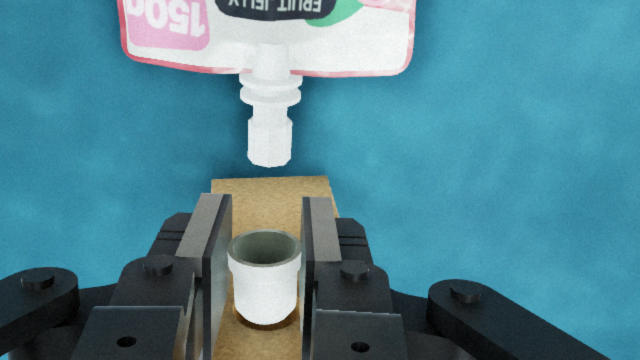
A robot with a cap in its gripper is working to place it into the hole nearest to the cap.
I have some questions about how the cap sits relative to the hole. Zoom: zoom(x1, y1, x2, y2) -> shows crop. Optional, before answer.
zoom(170, 190, 340, 360)
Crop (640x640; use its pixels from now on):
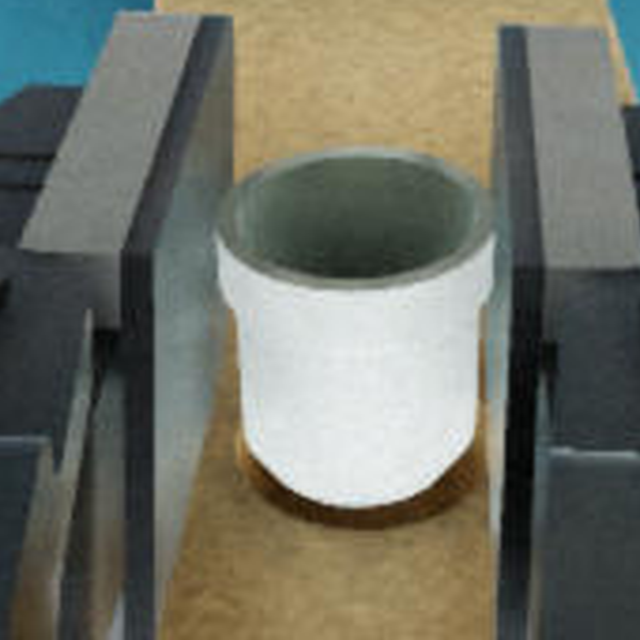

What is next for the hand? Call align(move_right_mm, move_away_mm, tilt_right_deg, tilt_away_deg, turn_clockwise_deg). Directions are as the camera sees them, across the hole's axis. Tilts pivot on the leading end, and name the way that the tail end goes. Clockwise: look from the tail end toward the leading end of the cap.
align(0.4, 2.3, 0, -4, 0)

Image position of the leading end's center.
(360, 447)

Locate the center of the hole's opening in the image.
(366, 439)

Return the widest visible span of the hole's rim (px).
262 px

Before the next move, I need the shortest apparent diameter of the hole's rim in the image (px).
173 px

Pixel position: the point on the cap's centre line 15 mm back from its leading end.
(358, 240)

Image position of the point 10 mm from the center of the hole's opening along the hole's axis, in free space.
(366, 312)

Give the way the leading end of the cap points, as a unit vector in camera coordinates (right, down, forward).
[-0.03, 0.90, 0.42]

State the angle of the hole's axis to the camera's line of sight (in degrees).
50 degrees

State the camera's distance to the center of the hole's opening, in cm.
16.7 cm

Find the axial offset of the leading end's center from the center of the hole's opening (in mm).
1.4 mm

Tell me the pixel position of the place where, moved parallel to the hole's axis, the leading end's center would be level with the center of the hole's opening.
(360, 464)
